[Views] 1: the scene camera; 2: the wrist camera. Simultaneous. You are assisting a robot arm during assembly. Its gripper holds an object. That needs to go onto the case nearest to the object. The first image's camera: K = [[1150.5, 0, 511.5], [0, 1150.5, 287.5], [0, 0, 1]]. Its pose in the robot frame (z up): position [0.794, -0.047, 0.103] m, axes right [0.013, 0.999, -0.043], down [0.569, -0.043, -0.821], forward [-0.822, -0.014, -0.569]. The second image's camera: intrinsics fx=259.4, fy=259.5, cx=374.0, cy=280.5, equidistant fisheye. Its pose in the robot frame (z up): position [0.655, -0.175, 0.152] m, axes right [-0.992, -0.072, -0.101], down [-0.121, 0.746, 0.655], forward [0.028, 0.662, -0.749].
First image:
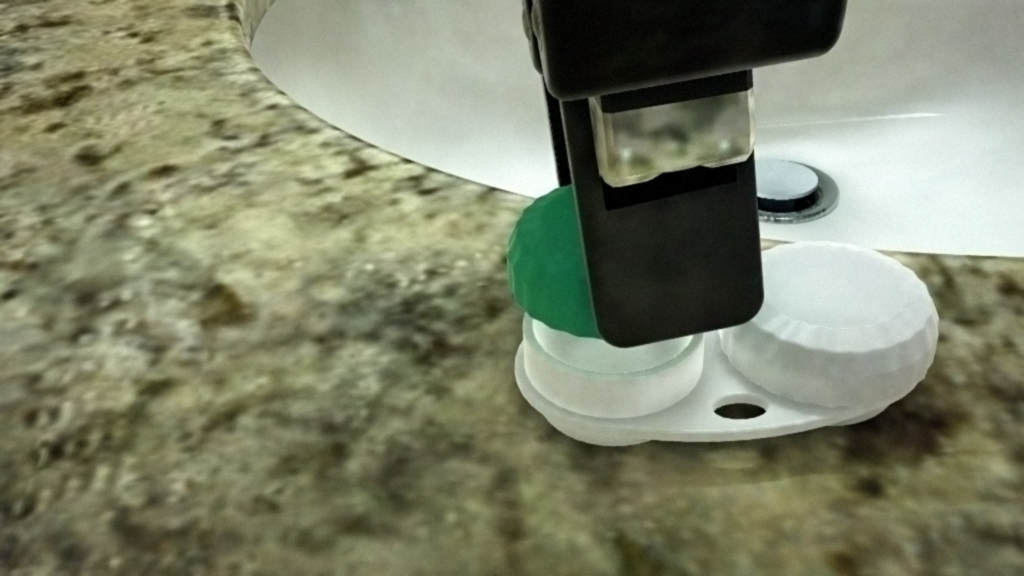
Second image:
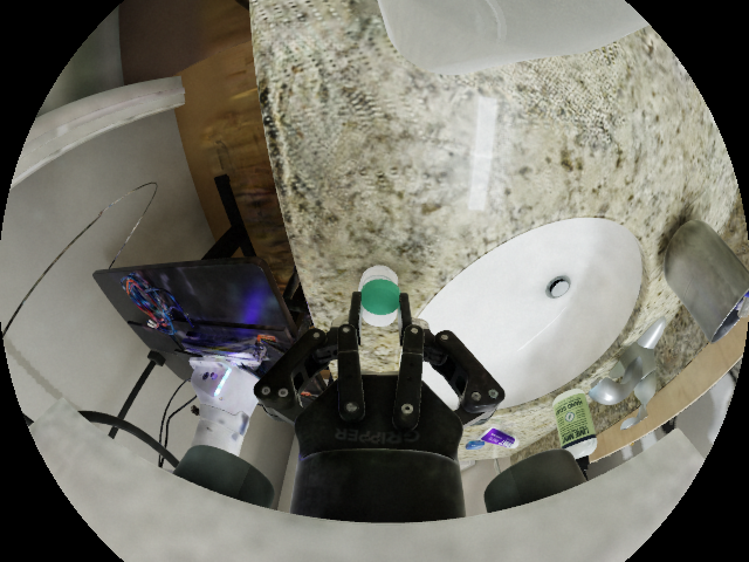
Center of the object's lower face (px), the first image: (617, 277)
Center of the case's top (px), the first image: (613, 320)
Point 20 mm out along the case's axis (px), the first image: (614, 204)
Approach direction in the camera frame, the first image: [0.04, 0.82, 0.57]
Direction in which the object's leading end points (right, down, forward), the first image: [0.06, 0.83, 0.55]
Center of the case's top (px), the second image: (379, 287)
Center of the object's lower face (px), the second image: (380, 294)
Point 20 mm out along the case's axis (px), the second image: (376, 306)
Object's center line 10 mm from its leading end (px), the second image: (380, 303)
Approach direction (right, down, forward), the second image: [0.10, -0.66, 0.75]
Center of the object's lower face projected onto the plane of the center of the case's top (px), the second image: (381, 288)
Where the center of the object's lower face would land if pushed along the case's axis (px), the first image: (617, 312)
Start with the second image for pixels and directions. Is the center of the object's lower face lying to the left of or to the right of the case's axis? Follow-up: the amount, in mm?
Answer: Right, 2.1 mm
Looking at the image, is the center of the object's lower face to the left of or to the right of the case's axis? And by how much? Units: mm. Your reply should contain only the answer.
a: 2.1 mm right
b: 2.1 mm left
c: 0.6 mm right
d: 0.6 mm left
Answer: a
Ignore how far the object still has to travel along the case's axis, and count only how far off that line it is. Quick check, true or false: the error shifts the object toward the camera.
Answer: False
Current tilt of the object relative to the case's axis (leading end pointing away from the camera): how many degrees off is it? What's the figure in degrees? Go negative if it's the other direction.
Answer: +1
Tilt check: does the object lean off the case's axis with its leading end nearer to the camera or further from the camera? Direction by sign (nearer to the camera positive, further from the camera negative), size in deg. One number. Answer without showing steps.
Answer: -1
